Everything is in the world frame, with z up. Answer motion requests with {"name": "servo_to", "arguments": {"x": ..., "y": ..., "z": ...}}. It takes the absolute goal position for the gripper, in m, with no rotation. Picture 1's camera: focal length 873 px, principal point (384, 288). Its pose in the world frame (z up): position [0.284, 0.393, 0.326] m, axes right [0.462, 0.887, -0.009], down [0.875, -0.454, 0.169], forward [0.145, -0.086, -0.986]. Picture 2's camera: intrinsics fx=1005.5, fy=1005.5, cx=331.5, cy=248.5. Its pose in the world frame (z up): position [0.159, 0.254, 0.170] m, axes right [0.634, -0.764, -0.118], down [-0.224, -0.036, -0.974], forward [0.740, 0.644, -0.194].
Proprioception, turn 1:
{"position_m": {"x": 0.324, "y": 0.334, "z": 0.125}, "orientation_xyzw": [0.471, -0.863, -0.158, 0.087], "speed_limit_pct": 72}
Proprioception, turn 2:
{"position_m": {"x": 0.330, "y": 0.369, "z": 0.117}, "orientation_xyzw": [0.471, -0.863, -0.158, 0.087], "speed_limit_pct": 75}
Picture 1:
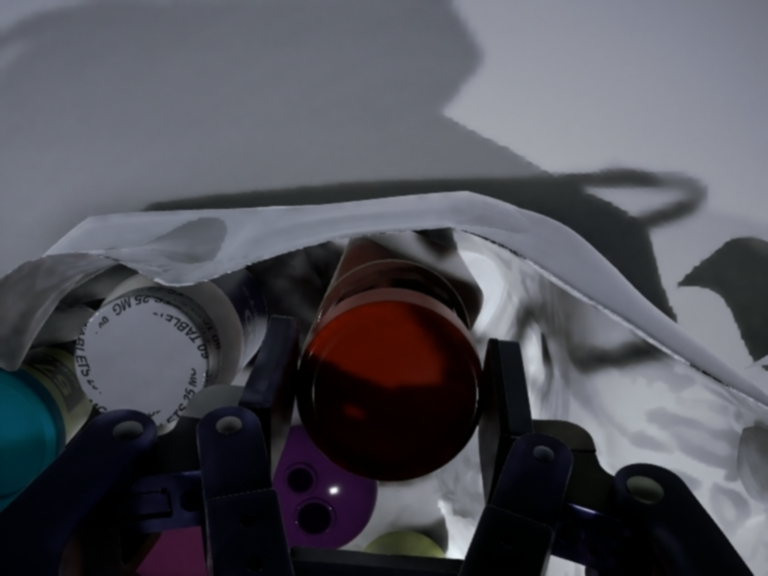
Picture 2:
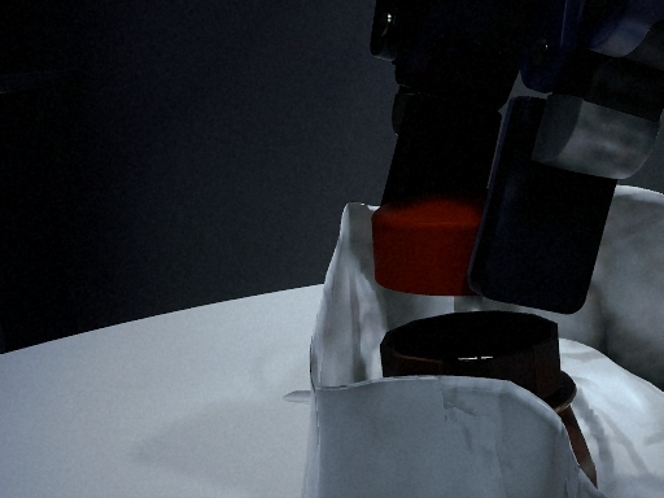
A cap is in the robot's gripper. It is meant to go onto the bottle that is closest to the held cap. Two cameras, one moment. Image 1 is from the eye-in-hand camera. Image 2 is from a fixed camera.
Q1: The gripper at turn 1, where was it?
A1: {"x": 0.324, "y": 0.334, "z": 0.125}
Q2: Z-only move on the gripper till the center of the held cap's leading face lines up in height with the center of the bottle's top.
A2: {"name": "servo_to", "arguments": {"x": 0.330, "y": 0.369, "z": 0.104}}
